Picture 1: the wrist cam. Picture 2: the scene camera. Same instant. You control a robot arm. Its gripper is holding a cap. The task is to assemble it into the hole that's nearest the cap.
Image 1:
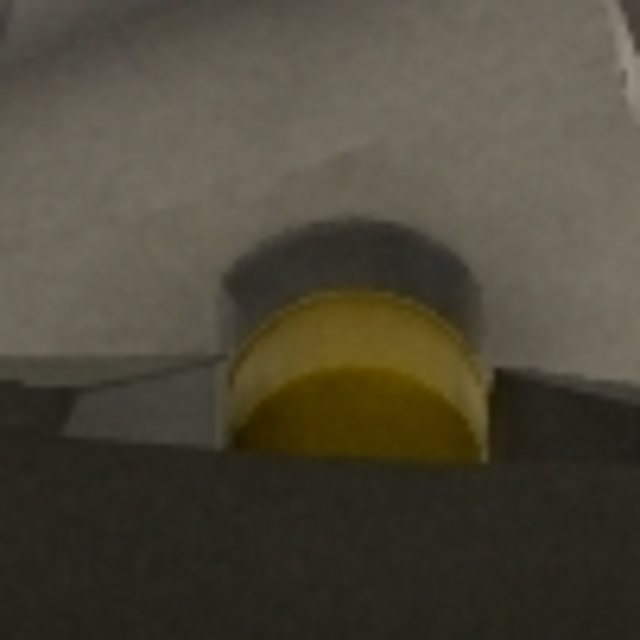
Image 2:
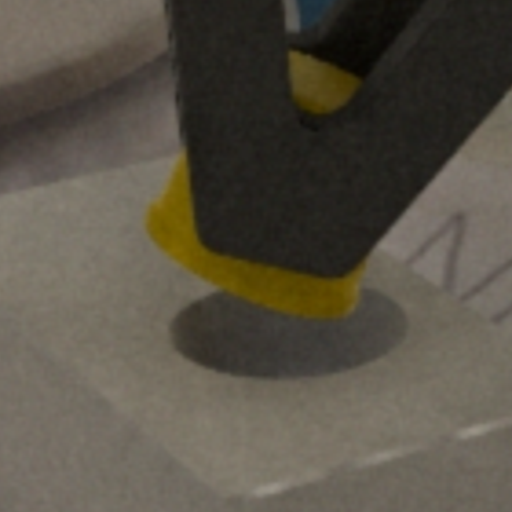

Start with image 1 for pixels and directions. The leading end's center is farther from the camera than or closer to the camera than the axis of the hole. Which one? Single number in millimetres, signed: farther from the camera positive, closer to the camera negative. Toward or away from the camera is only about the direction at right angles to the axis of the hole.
3.6
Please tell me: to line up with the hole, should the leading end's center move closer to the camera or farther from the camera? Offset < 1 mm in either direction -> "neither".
Closer
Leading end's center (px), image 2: (249, 263)
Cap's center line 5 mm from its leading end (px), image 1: (354, 436)
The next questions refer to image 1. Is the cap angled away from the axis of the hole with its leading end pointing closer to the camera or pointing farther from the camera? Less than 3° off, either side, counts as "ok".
Farther
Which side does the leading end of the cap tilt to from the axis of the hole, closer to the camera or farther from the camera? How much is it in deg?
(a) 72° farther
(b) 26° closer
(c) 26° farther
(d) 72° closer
c
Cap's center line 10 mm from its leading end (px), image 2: (289, 171)
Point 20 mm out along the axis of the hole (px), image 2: (280, 134)
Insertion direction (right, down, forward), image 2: [0.03, 0.93, 0.37]
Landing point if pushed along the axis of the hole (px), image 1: (352, 360)
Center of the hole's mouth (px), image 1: (347, 327)
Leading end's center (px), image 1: (354, 417)
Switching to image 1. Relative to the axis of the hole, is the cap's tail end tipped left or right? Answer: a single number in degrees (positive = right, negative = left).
-1
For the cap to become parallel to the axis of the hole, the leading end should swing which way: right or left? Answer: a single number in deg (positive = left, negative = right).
1
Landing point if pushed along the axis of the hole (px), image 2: (252, 332)
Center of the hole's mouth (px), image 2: (288, 327)
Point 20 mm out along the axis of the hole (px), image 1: (353, 496)
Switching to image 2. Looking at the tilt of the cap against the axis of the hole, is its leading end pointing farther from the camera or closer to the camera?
Closer
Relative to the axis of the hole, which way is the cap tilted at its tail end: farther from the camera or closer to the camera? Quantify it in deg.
5° farther
